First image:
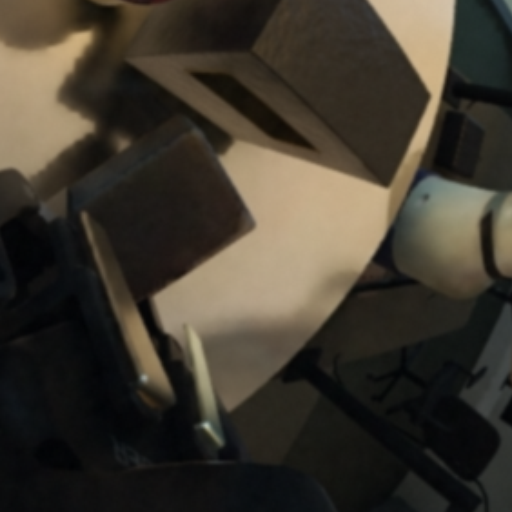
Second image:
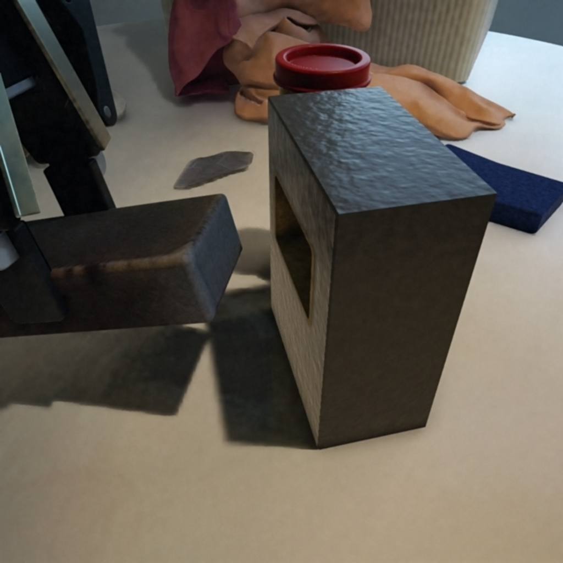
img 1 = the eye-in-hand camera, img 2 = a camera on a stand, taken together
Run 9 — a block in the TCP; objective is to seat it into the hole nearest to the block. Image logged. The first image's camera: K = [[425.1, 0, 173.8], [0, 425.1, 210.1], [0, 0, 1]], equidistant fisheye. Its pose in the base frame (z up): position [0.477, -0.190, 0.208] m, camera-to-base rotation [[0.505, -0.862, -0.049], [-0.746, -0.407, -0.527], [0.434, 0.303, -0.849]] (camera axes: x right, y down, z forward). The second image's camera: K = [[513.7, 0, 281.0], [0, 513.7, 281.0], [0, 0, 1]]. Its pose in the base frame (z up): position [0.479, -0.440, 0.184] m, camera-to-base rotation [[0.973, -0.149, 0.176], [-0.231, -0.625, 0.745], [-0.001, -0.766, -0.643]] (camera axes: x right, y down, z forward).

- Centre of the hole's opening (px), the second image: [291, 243]
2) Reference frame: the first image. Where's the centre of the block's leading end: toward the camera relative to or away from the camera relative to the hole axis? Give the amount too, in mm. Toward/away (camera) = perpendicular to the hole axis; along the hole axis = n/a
0.1 mm away
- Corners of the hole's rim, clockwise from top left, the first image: [186, 71], [229, 73], [318, 151], [271, 138]
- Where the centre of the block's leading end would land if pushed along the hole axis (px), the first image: [253, 110]
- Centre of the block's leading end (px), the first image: [220, 168]
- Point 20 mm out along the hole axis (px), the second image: [239, 250]
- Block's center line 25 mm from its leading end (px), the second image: [160, 260]
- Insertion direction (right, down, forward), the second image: [0.97, -0.15, 0.18]
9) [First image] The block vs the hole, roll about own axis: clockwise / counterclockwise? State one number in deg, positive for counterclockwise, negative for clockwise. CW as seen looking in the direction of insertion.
+7
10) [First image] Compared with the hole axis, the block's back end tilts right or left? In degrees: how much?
26° left
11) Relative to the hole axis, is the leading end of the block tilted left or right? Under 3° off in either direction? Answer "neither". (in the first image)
Right
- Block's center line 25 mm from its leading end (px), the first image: [168, 202]
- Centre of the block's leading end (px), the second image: [220, 253]
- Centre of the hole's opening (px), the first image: [254, 110]
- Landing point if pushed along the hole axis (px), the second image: [291, 243]
